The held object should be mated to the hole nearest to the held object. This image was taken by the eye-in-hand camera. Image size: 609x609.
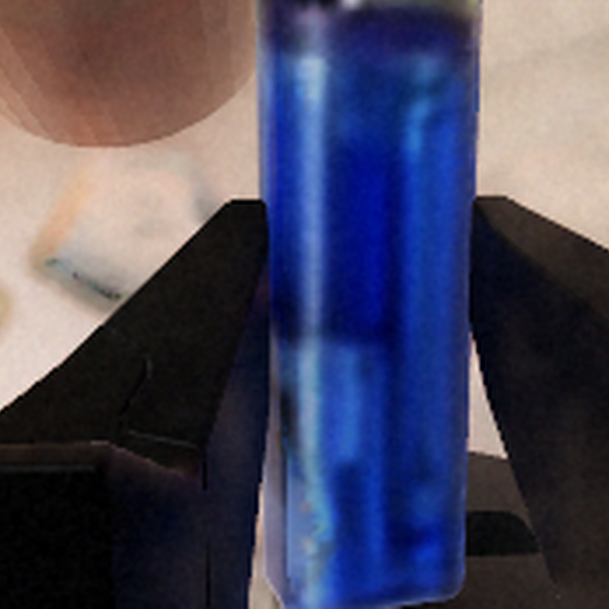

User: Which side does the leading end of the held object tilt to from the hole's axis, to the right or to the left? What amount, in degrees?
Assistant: Left, 1°

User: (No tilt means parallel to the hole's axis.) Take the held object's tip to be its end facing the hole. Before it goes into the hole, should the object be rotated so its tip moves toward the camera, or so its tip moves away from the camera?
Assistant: It should be rotated so its tip moves toward the camera.

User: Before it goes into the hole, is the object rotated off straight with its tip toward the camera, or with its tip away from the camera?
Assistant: It's rotated with its tip away from the camera.

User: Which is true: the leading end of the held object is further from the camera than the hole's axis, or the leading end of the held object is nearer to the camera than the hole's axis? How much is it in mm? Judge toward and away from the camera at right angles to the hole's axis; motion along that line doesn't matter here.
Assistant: Nearer, 15.9 mm

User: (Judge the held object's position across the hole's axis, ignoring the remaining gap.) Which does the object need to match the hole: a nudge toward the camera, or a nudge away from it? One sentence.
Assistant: It needs a nudge away from the camera.

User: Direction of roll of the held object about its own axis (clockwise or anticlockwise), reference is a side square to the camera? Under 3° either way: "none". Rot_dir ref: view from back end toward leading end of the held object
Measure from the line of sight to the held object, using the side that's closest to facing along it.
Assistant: Anticlockwise

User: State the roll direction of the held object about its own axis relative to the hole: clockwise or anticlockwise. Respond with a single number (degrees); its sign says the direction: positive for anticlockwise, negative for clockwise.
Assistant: 11

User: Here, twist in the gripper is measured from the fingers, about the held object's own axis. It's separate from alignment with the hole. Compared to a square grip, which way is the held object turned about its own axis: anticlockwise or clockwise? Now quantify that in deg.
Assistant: Anticlockwise, 11°

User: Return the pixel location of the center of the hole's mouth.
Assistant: [446, 533]

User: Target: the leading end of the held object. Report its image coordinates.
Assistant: [362, 592]

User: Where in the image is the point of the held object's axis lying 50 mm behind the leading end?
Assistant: [366, 161]

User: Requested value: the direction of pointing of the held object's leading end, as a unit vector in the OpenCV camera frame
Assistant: [0.01, 0.99, 0.15]

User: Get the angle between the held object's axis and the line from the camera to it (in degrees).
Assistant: 53°

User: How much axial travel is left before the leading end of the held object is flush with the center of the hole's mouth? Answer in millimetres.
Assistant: 2.1 mm

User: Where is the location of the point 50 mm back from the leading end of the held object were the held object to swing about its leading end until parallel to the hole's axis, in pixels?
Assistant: [361, 156]
